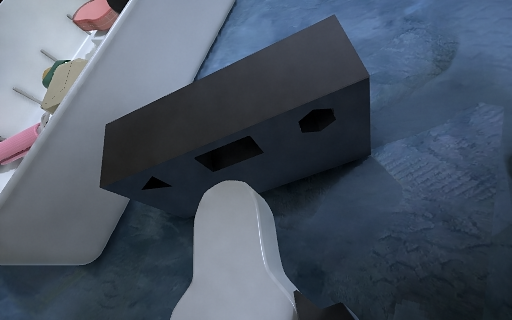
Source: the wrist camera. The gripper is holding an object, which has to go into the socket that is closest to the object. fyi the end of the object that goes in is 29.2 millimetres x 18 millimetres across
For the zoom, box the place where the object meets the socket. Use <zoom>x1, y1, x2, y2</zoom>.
<zoom>120, 30, 410, 320</zoom>
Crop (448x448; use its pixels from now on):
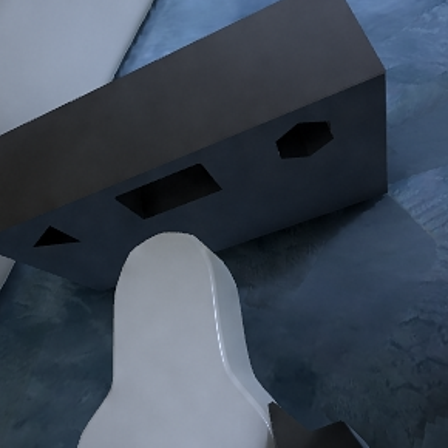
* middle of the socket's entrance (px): (169, 193)
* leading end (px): (174, 243)
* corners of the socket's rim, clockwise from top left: (112, 197), (200, 162), (222, 189), (143, 219)
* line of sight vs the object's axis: 65 degrees
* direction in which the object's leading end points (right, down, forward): [-0.09, -0.86, 0.51]
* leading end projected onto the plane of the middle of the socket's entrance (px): (164, 181)
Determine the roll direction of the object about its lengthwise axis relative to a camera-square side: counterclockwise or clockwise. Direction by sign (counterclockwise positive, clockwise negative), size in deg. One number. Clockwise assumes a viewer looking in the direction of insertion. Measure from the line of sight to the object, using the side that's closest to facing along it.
+26
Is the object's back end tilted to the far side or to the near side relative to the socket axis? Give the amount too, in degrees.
1 degree to the near side
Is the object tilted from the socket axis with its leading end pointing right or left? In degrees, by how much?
6 degrees right
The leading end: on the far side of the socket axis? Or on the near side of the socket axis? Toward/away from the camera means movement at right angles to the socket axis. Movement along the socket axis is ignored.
near side
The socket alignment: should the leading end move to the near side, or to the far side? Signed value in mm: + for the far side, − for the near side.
+8.0
